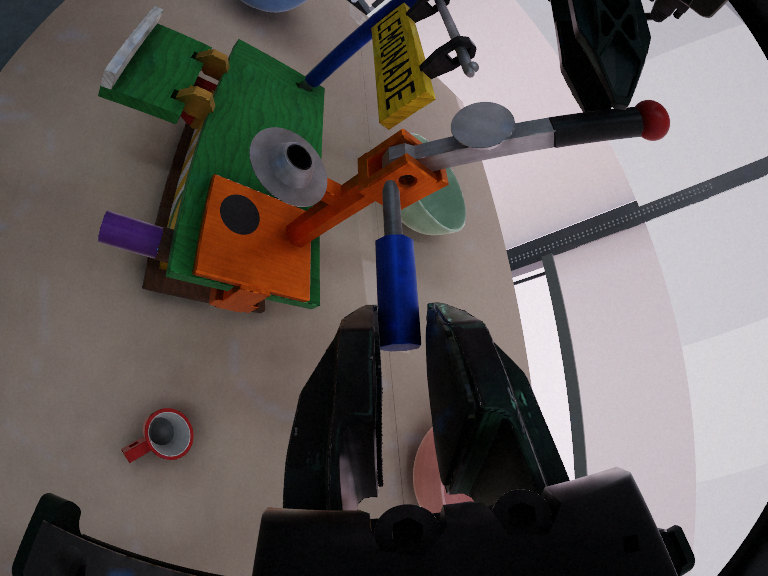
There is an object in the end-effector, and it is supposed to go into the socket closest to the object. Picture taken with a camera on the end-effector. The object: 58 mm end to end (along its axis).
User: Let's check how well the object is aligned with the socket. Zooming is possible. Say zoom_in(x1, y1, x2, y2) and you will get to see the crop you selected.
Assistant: zoom_in(320, 100, 480, 260)
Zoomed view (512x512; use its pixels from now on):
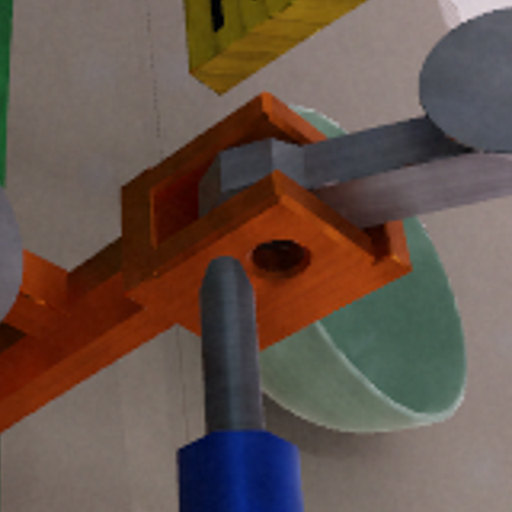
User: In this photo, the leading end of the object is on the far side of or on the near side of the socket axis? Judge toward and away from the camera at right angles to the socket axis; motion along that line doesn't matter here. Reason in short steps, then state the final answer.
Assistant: Leading end at (224, 264), socket at (278, 259)
Gap along the axis ≈ 6.9 mm
Pushed straight in, it lands at (220, 217)
Its miss has a component of 47.9 px to the near side
Scale that way ≈ 5.15 px/mm
Offset = 47.9 / 5.15 = 9.3 mm
Answer: Near side
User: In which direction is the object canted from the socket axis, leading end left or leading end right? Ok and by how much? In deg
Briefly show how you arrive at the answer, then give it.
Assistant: Leading end at (224, 264)
20 mm back along its center line: (234, 419)
If it were straight, that would be at (237, 420)
The difference has a component of 3.2 px left
At about 9.76 px/mm, that's 3.2 / 9.76 = 0.3 mm
Its tail end leans asin(0.3 / 20) = 1° that way, so its leading end points right
Answer: Right, 1 deg
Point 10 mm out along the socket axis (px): (286, 327)
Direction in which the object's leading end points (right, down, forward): [-0.04, -0.94, 0.34]
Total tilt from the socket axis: 1 deg
